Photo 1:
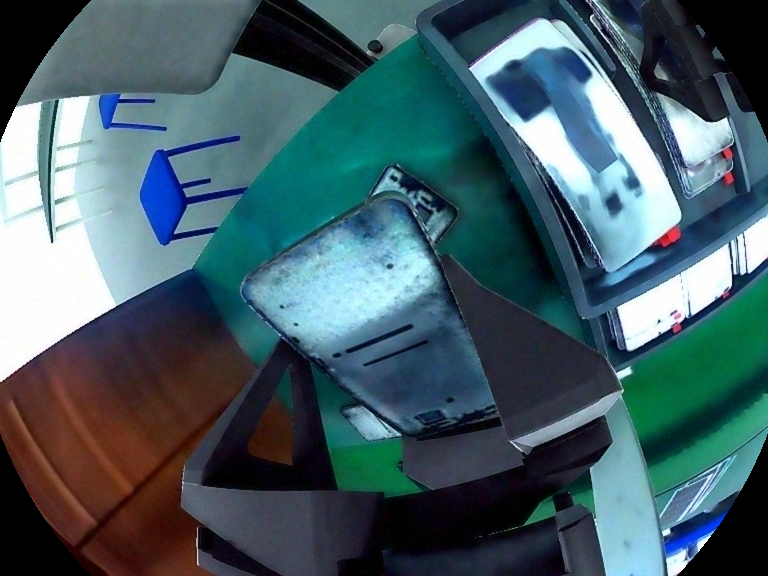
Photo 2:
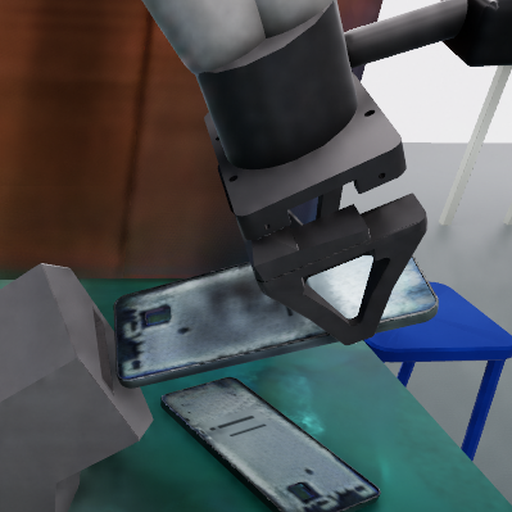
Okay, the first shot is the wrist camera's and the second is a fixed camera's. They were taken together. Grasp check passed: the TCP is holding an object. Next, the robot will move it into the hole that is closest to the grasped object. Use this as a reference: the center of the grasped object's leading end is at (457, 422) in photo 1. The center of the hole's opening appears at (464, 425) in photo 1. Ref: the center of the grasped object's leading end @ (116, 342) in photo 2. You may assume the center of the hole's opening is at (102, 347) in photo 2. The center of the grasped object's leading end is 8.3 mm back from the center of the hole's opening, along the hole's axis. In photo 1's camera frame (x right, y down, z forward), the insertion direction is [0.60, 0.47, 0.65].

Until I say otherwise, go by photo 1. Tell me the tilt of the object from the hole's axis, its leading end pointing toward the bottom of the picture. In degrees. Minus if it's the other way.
+16
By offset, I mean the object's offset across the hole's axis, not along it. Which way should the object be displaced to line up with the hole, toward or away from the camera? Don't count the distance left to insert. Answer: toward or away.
toward
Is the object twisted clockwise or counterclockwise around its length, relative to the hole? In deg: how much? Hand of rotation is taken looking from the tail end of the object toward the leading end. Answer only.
Counterclockwise, 9°
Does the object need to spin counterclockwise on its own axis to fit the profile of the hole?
No
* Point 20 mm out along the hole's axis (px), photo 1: (453, 423)
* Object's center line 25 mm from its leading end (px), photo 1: (446, 409)
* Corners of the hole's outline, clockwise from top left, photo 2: (92, 308), (103, 322), (113, 393), (102, 377)
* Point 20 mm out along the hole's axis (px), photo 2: (132, 331)
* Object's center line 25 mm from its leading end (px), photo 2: (157, 331)
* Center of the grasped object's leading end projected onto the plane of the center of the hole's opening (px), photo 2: (104, 349)
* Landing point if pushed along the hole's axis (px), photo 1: (461, 423)
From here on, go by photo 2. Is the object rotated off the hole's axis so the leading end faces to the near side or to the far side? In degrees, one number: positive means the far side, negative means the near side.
-1
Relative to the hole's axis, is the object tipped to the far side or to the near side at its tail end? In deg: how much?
Far side, 1°
